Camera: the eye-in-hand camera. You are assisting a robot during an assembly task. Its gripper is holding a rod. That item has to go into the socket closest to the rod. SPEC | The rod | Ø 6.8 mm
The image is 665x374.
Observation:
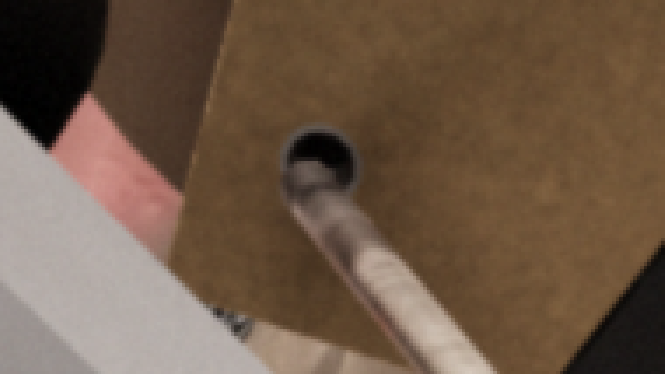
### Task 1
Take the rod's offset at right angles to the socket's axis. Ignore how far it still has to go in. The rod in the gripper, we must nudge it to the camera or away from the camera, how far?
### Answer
To the camera, 2 mm.

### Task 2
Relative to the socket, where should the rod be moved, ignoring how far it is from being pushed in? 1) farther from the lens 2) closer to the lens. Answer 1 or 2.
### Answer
2

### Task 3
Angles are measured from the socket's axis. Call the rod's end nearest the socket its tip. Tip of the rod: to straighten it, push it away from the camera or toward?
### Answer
Away

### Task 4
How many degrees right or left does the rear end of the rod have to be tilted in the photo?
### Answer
25° left.

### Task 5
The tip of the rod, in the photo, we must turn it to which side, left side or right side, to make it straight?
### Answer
right

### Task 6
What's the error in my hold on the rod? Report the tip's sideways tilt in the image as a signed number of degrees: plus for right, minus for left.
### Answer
-25°

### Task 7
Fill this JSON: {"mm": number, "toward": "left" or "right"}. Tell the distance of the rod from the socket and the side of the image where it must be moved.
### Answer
{"mm": 2, "toward": "right"}

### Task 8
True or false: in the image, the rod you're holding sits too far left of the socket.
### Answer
True
